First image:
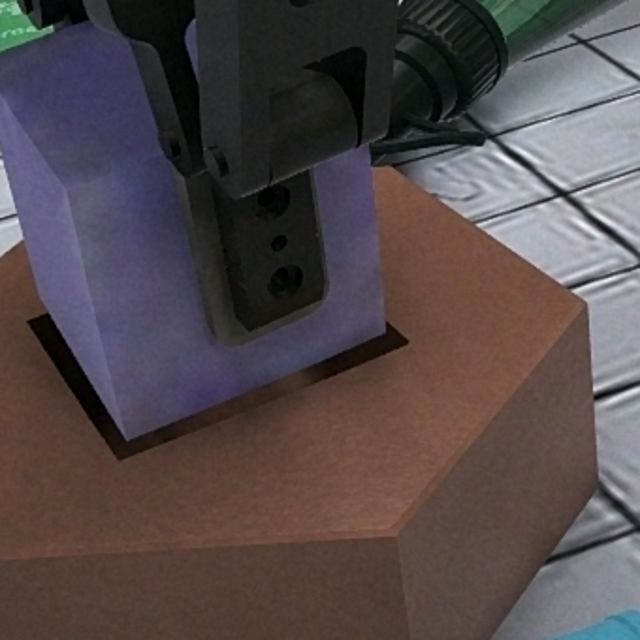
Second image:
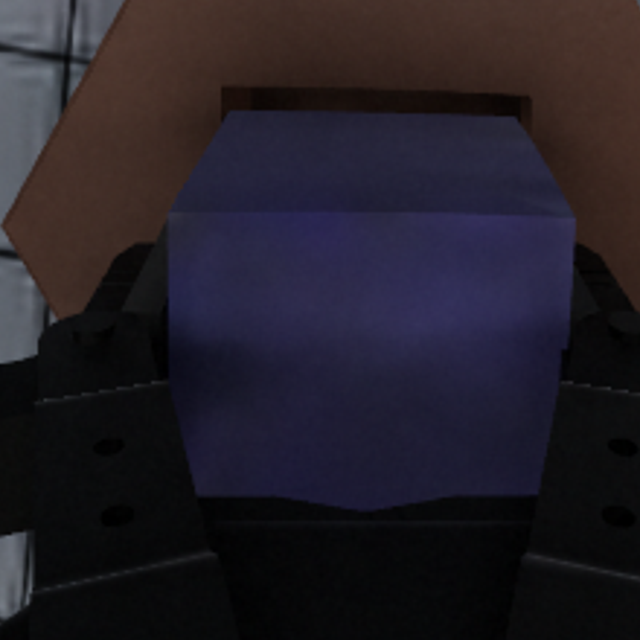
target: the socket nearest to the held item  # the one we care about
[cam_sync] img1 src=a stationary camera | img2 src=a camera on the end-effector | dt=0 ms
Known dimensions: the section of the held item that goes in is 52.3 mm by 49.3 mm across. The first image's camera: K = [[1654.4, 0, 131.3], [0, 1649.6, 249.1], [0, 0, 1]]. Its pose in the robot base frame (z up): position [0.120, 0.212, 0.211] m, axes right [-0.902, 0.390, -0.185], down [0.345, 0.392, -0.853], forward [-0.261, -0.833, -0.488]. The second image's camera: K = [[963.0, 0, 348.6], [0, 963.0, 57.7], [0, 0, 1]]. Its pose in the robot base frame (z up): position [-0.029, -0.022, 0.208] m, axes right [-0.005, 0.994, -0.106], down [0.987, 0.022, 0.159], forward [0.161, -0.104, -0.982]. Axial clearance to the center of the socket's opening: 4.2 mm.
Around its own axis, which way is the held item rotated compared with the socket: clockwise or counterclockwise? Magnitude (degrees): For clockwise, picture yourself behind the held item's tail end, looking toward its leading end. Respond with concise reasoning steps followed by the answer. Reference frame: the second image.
Across its leading end, its midline runs from x=229, y=251 to x=508, y=257
Matched to the socket, that would run from x=229, y=252 to x=508, y=256
So it's rolled about 0°
Final answer: 0 deg

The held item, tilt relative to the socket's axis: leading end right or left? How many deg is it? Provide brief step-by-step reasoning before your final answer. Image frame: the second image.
Leading end at x=368, y=254
50 mm back along its center line: x=378, y=411
If it were straight, that would be at x=334, y=399
The difference has a component of 45.8 px right
At about 8.08 px/mm, that's 45.8 / 8.08 = 5.7 mm
Its tail end leans asin(5.7 / 50) = 7° that way, so its leading end points left
Final answer: left, 7 deg
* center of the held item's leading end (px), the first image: x=201, y=314
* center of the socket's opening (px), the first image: x=205, y=333
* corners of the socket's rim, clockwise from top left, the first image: x=17, y=323, x=275, y=225, x=413, y=343, x=121, y=463
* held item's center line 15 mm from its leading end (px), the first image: x=189, y=250
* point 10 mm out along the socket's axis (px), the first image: x=196, y=288
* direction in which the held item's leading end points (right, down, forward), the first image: [0.17, 0.79, 0.58]
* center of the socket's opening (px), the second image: x=371, y=246
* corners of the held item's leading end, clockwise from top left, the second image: x=229, y=109, x=516, y=115, x=500, y=390, x=229, y=385
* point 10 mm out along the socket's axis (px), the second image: x=366, y=267
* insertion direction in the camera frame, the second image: [0.11, -0.16, 0.98]
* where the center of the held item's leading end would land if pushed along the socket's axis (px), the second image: x=370, y=246
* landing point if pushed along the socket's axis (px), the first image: x=205, y=332
